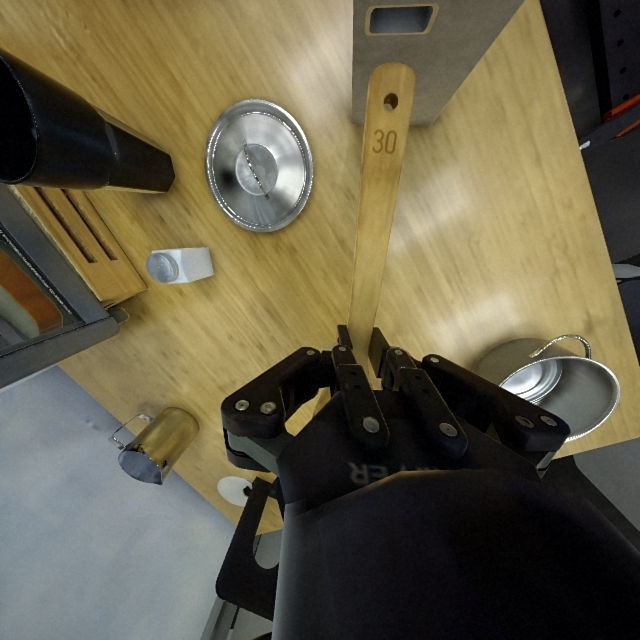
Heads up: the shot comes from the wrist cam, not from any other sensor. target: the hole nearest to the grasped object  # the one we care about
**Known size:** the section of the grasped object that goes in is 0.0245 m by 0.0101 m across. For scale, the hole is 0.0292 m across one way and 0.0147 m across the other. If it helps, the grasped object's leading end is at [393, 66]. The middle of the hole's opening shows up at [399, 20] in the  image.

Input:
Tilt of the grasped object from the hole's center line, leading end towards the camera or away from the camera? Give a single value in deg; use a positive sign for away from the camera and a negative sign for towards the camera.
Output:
2
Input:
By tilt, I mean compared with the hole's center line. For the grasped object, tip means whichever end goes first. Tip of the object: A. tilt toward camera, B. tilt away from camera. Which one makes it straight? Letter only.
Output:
A
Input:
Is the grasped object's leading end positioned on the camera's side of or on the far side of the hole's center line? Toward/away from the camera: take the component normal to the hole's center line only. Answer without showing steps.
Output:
far side
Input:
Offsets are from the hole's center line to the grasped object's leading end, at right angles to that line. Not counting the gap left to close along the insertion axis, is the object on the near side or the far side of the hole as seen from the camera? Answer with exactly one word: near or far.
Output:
far
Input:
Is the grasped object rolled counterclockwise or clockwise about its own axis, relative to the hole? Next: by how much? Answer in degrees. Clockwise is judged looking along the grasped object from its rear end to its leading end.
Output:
clockwise, 7 degrees
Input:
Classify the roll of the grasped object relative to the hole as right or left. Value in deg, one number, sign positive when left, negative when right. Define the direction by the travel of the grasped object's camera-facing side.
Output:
-7
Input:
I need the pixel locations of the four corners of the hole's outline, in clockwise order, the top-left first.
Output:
[371, 8], [435, 5], [425, 32], [368, 33]
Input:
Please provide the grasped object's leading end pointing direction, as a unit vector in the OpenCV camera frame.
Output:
[0.07, -0.94, -0.33]
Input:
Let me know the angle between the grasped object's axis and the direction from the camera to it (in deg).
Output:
61 degrees
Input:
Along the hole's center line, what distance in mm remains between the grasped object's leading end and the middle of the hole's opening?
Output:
16 mm
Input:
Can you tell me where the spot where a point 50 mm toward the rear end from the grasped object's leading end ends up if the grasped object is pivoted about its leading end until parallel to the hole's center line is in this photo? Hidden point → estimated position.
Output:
[379, 176]
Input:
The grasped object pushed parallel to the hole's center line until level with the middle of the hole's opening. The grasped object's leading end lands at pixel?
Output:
[399, 23]
